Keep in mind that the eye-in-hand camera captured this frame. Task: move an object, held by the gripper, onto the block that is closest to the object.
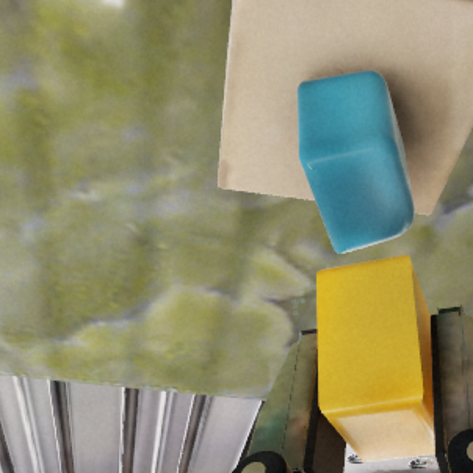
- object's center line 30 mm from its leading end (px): [388, 430]
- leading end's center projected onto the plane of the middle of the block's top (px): [372, 243]
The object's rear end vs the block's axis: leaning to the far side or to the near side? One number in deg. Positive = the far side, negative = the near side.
+7
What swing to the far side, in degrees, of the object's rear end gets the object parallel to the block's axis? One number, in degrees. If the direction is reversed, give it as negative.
-7
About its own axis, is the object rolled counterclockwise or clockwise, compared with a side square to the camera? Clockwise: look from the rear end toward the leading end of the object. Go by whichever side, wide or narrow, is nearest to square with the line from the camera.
counterclockwise
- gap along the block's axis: 16.3 mm
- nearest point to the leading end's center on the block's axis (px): [369, 263]
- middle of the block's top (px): [363, 206]
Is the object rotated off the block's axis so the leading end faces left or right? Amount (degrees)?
right, 2°
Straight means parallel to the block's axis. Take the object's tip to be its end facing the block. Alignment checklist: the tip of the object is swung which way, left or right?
right
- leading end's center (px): [378, 298]
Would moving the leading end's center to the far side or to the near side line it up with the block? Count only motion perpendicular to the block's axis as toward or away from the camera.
near side
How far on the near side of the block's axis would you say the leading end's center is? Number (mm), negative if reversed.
-12.2
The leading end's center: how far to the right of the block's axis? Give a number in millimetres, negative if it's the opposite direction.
+1.1
